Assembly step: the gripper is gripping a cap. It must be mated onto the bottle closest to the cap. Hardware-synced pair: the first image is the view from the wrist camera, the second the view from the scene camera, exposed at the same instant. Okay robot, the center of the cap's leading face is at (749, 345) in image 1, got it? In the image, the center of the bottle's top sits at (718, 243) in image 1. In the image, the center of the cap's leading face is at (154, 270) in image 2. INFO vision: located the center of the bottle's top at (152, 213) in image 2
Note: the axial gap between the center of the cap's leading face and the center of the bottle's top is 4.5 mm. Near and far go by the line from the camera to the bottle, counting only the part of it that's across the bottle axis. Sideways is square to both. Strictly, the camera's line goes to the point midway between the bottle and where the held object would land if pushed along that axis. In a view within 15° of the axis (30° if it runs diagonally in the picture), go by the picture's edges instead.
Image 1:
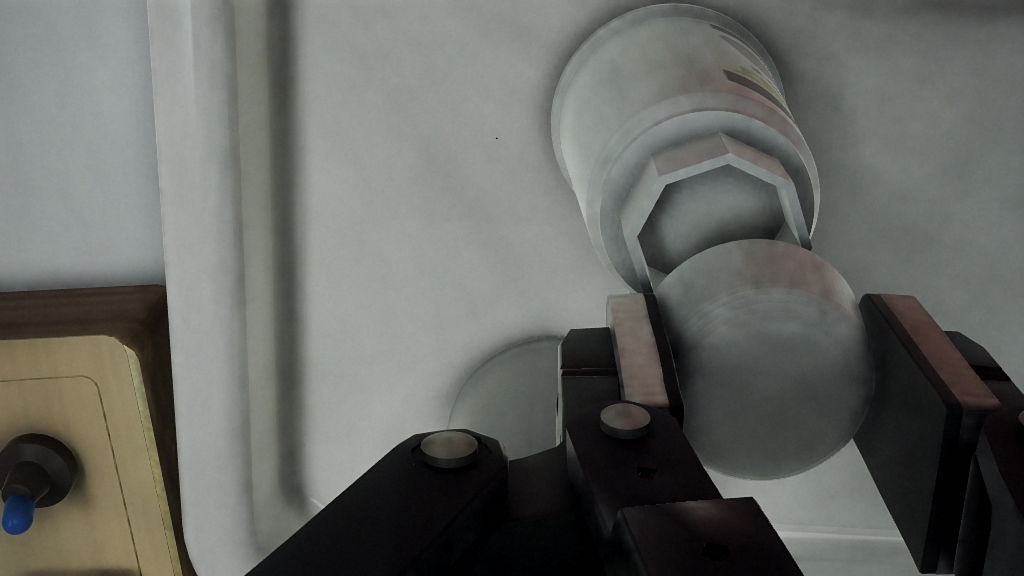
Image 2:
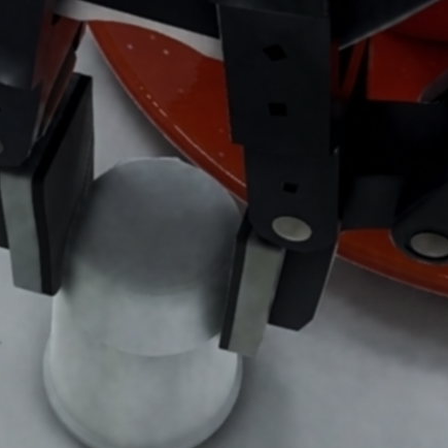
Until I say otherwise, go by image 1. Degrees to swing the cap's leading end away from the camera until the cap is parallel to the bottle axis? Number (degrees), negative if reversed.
0
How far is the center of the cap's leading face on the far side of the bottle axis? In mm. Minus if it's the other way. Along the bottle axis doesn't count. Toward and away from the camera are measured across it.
+14.4
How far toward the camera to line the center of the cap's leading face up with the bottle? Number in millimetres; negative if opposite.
+14.4
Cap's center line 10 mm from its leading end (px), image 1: (761, 376)
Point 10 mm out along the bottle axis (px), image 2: (154, 182)
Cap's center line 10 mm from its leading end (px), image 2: (156, 240)
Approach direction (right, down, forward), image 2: [-0.12, 0.55, 0.83]
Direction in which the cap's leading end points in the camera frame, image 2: [-0.12, 0.56, 0.82]
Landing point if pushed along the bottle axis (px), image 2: (153, 283)
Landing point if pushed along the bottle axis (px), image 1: (743, 331)
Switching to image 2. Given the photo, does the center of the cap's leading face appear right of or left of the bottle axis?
Right
